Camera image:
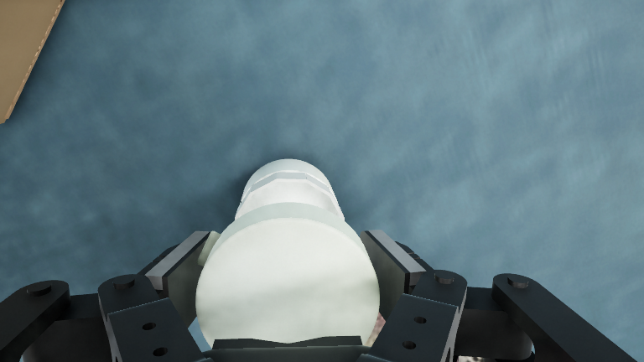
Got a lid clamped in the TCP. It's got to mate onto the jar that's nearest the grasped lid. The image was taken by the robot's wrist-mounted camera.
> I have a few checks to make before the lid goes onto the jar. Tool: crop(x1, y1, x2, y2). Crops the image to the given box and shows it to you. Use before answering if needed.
crop(130, 82, 410, 362)
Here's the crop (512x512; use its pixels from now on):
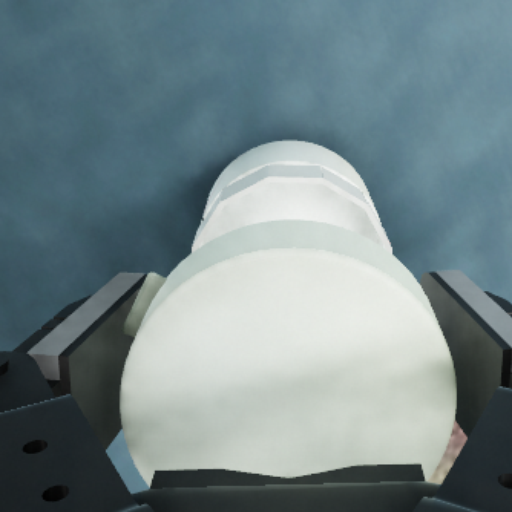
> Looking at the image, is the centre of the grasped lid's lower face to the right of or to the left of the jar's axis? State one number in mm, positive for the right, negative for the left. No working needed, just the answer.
-1
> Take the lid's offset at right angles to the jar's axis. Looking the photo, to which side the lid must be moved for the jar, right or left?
Right
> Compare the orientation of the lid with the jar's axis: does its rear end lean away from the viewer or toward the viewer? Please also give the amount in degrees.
0 degrees
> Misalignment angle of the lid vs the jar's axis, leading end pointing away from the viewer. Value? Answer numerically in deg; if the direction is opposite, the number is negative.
0
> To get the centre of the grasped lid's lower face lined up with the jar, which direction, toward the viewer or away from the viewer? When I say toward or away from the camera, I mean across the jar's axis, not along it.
away
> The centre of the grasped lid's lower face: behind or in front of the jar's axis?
in front
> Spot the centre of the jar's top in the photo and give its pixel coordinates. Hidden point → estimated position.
[292, 273]
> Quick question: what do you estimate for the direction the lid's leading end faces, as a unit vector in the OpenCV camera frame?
[-0.07, -0.25, 0.96]
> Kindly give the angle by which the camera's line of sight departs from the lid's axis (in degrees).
28 degrees
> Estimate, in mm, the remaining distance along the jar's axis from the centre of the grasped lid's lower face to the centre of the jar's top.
58 mm
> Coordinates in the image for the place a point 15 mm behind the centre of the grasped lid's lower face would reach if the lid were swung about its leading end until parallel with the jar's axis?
[293, 406]
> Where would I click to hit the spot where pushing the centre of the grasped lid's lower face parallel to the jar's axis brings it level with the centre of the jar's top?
[286, 249]
